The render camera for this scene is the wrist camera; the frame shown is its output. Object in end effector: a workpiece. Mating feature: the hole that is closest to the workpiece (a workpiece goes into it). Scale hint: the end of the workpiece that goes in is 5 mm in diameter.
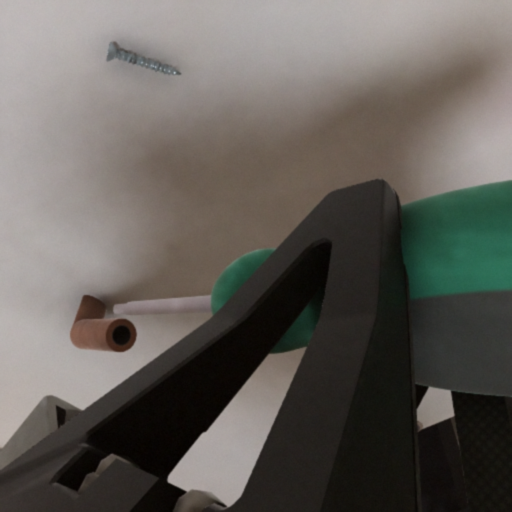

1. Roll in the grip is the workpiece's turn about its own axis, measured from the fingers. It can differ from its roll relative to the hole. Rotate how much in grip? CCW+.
-30°
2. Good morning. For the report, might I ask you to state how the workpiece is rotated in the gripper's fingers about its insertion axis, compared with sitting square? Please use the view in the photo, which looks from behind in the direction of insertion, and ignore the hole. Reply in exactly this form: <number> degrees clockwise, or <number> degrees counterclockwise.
30 degrees counterclockwise
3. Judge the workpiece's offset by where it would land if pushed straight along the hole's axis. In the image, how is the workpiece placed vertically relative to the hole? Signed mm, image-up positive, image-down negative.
+10.3 mm
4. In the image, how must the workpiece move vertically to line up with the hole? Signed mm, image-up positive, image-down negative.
-10.3 mm
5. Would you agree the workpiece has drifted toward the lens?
Yes
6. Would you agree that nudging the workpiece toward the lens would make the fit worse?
Yes
